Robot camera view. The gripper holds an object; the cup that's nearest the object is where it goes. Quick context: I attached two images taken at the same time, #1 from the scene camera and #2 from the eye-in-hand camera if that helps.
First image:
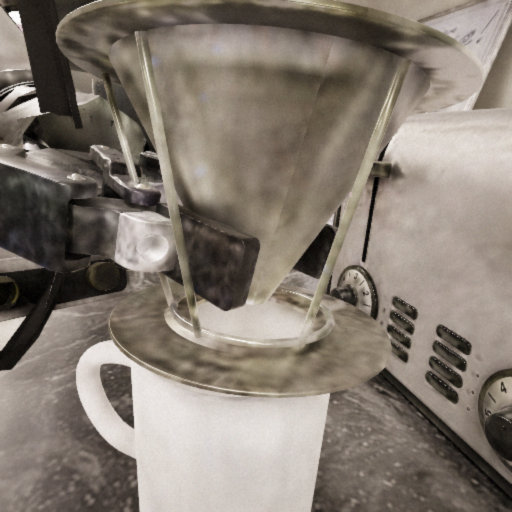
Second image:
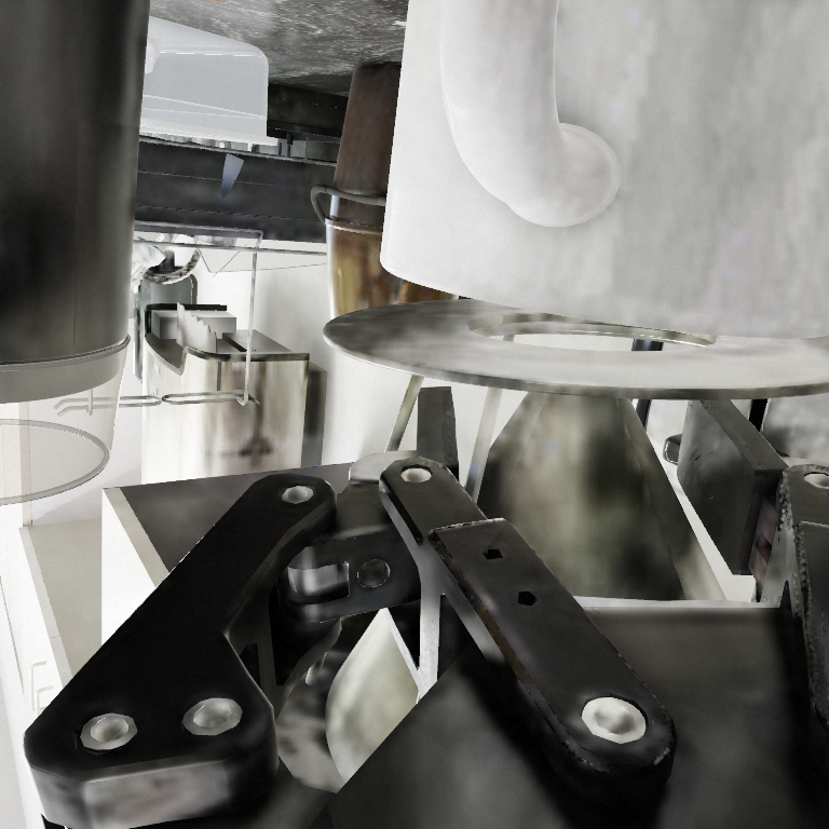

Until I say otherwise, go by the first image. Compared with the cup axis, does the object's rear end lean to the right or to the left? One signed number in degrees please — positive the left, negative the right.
-2.0

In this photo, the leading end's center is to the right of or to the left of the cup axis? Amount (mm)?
right, 5.9 mm

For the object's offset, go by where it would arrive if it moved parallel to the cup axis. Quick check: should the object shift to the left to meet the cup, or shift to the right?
It should shift to the left.

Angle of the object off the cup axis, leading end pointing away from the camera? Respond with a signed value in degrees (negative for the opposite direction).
-5.5

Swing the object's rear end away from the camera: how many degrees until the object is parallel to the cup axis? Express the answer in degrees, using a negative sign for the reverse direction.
-5.5

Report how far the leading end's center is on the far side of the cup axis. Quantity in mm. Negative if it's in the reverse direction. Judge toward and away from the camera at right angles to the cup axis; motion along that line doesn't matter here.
-2.9

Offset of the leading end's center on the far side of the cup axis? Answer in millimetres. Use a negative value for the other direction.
-2.9
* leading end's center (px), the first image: [251, 319]
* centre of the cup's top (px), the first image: [235, 333]
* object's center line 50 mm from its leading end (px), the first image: [265, 185]
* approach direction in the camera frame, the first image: [-0.06, 0.95, 0.30]
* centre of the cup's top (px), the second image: [598, 290]
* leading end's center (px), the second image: [589, 328]
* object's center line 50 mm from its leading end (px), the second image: [571, 569]
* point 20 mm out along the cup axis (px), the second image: [578, 397]
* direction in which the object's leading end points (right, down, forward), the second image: [0.02, -0.97, -0.26]
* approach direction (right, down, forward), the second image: [0.11, -0.95, -0.29]
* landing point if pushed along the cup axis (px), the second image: [597, 286]
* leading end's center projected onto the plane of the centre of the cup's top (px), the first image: [250, 337]
